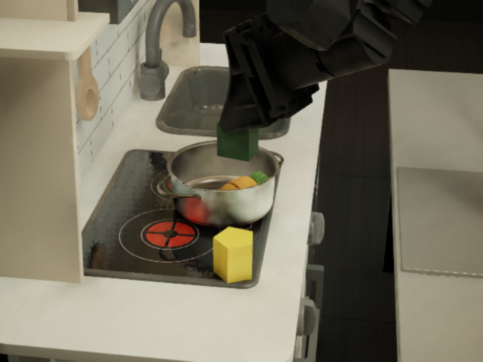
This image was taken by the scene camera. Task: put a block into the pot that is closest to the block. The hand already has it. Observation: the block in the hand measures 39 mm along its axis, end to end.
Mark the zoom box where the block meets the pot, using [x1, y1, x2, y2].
[100, 20, 340, 260]
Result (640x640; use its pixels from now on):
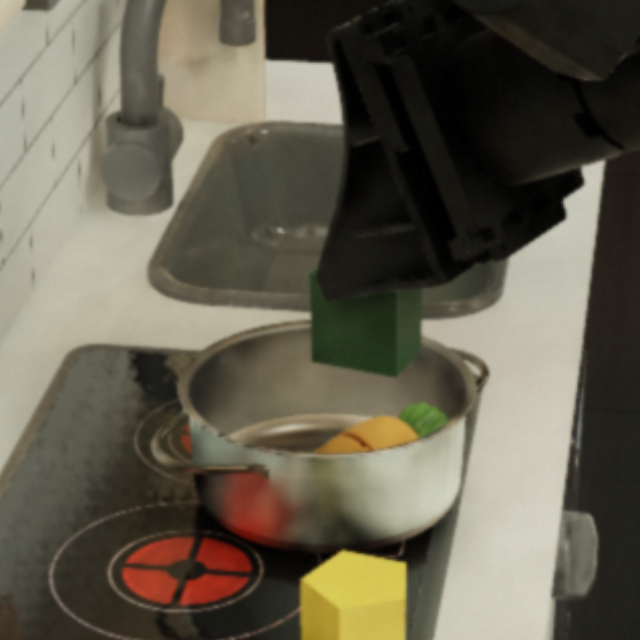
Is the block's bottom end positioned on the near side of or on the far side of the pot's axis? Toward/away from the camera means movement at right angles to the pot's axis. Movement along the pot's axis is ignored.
near side
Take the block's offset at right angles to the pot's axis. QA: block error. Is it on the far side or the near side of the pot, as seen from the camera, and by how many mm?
Near side, 7.4 mm
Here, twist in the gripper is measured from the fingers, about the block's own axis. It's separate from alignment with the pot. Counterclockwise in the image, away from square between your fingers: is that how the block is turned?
Yes
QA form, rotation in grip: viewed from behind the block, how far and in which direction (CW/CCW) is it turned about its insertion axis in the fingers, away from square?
10.9° CCW
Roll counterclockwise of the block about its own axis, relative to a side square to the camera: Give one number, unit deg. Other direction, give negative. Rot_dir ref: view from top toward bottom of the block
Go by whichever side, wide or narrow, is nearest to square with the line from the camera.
-23.2
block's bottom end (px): [366, 356]
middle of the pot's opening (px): [327, 383]
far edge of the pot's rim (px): [328, 321]
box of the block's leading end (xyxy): [311, 335, 421, 377]
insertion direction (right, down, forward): [-0.01, 0.88, 0.47]
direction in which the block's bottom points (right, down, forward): [0.01, 0.88, 0.47]
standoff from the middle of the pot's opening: 16.5 mm
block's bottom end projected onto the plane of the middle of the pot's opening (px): [366, 392]
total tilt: 0.9 deg
